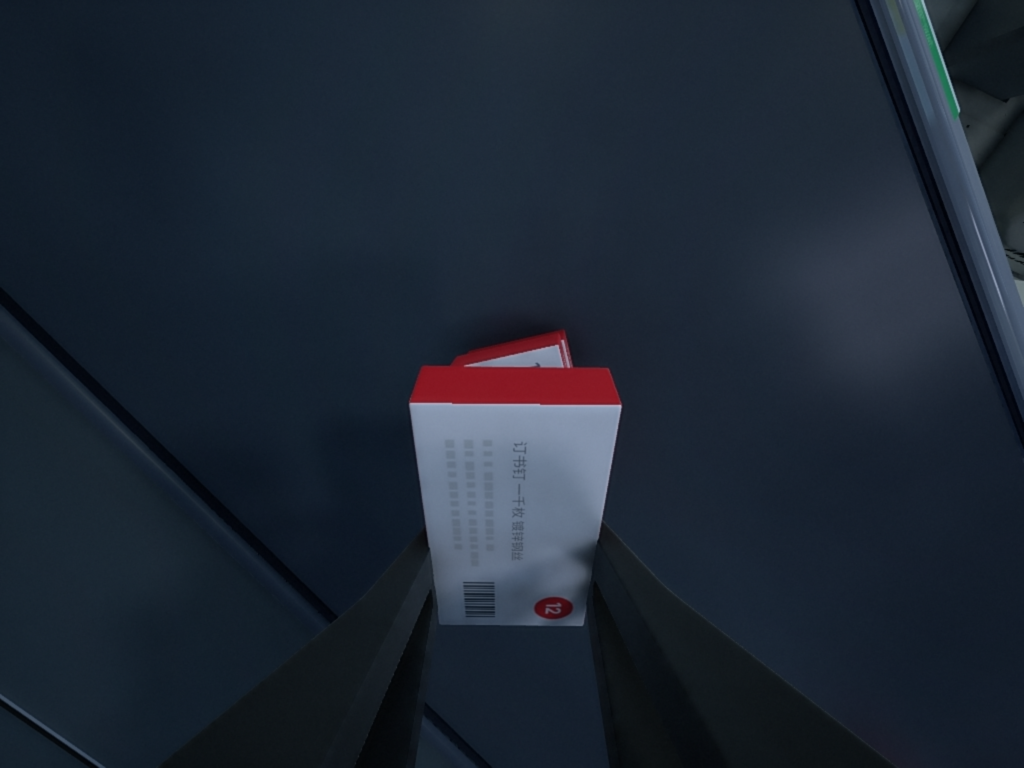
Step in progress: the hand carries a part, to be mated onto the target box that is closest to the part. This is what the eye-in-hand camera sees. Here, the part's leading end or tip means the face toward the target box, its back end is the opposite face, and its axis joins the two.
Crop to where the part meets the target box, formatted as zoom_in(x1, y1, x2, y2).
zoom_in(250, 0, 850, 600)
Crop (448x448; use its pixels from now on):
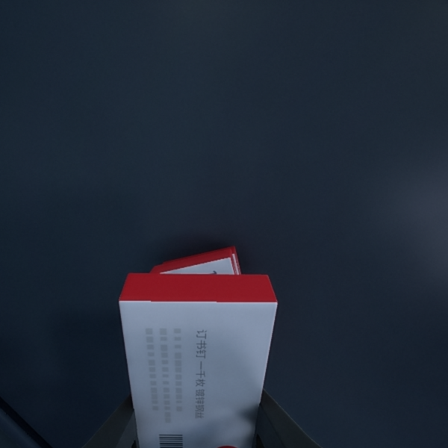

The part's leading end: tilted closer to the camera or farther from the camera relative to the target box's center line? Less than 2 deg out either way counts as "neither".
closer

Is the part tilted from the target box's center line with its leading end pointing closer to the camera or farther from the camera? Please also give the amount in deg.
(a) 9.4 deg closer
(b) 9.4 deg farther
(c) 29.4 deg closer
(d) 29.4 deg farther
a

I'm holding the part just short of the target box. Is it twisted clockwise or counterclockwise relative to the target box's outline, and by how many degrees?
Clockwise, 16.5 degrees.

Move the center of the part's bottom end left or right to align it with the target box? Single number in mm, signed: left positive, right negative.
-2

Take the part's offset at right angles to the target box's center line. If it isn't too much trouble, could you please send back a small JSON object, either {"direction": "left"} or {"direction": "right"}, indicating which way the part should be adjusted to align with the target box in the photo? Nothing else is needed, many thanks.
{"direction": "right"}

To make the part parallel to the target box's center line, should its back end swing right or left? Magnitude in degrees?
left, 7.9 deg

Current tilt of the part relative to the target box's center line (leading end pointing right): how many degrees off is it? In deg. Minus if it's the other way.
-7.9

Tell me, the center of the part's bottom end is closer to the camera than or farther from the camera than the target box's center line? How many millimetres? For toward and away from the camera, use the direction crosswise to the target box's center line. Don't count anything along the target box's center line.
closer, 14 mm

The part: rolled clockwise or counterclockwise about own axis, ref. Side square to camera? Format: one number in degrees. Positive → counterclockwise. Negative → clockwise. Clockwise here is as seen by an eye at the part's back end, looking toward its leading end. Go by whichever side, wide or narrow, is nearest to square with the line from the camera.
-0.6
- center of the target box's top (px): (207, 336)
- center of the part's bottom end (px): (196, 366)
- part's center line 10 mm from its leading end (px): (196, 392)
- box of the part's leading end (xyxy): [127, 272, 268, 433]
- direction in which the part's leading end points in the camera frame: [0.00, -0.53, 0.85]
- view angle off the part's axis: 45.9 deg
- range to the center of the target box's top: 15.0 cm
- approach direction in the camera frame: [0.12, -0.37, 0.92]
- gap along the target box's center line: 42 mm
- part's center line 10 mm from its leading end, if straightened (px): (192, 387)
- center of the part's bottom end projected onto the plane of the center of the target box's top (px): (207, 308)
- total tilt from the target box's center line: 12.3 deg
